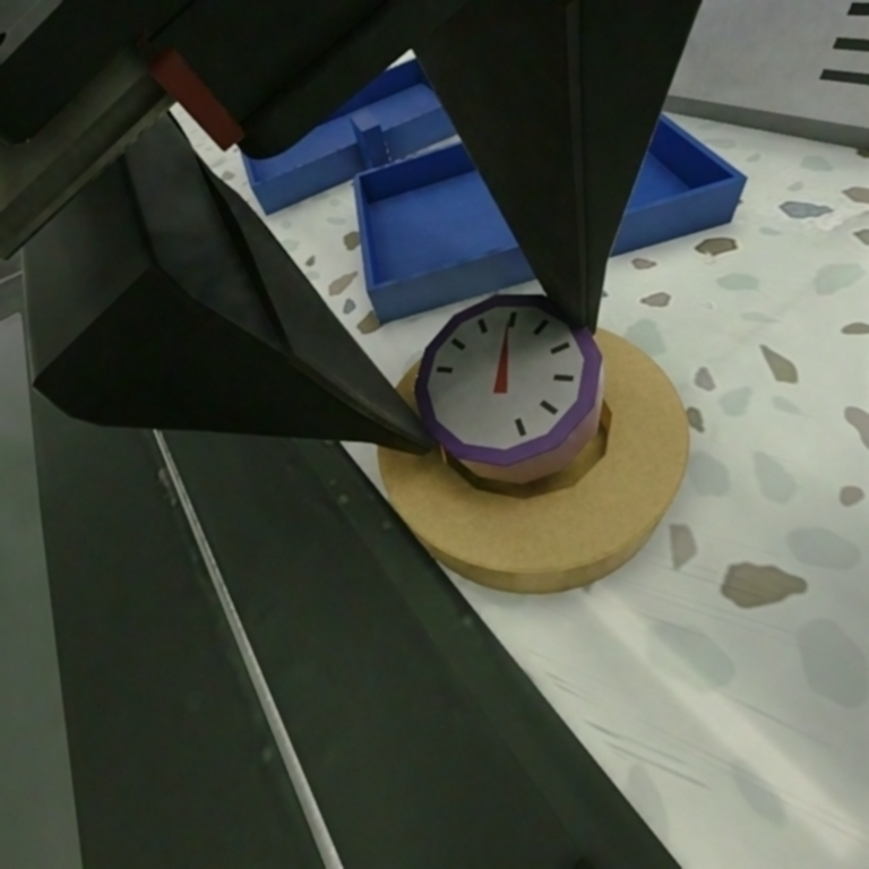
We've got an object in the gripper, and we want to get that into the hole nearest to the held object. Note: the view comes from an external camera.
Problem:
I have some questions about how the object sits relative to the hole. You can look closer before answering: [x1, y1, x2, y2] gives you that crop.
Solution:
[370, 280, 720, 630]
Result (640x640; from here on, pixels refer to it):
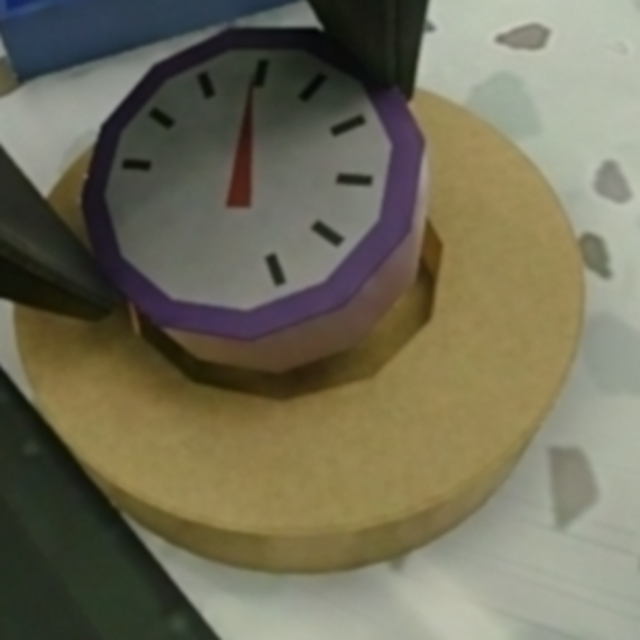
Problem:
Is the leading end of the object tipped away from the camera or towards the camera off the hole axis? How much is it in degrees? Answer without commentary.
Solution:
Away, 14°
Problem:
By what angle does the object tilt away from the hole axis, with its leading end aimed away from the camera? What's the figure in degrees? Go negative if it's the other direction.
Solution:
+14
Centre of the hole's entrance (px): (274, 256)
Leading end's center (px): (267, 226)
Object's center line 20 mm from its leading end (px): (238, 171)
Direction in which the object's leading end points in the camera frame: [0.36, 0.31, 0.88]
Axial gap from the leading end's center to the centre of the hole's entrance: 8.4 mm
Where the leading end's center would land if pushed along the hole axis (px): (270, 256)
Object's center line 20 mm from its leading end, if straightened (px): (259, 138)
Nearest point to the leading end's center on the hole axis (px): (272, 225)
